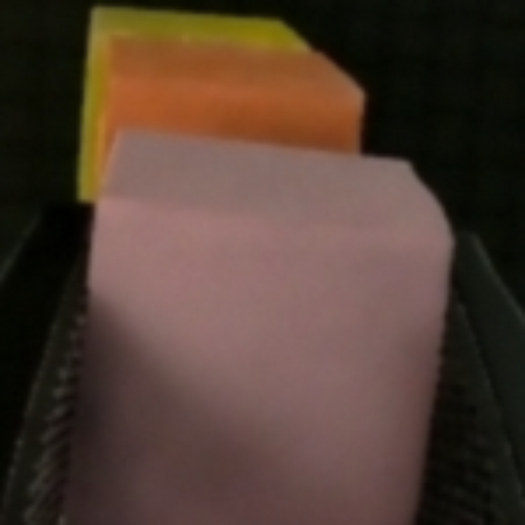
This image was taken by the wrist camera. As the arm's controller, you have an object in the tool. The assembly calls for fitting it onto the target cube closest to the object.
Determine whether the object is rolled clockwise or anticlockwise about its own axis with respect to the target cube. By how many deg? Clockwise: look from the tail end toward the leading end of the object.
clockwise, 2 deg

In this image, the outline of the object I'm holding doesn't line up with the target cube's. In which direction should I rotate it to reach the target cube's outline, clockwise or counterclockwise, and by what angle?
Counterclockwise, 2°.

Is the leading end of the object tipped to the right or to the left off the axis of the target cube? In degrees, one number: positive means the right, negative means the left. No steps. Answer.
3

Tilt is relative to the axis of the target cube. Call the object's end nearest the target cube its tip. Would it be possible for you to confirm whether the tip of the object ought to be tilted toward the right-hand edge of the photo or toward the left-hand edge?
It ought to be tilted toward the left-hand edge.

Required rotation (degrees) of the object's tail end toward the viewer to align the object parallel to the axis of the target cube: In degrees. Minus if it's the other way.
-2

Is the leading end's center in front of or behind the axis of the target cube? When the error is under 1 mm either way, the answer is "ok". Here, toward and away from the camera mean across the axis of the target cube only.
behind
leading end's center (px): (245, 282)
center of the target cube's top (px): (227, 208)
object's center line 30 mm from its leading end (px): (256, 375)
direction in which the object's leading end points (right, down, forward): [-0.04, -0.20, 0.98]
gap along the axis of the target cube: 23.1 mm
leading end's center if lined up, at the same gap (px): (244, 259)
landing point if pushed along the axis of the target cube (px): (229, 228)
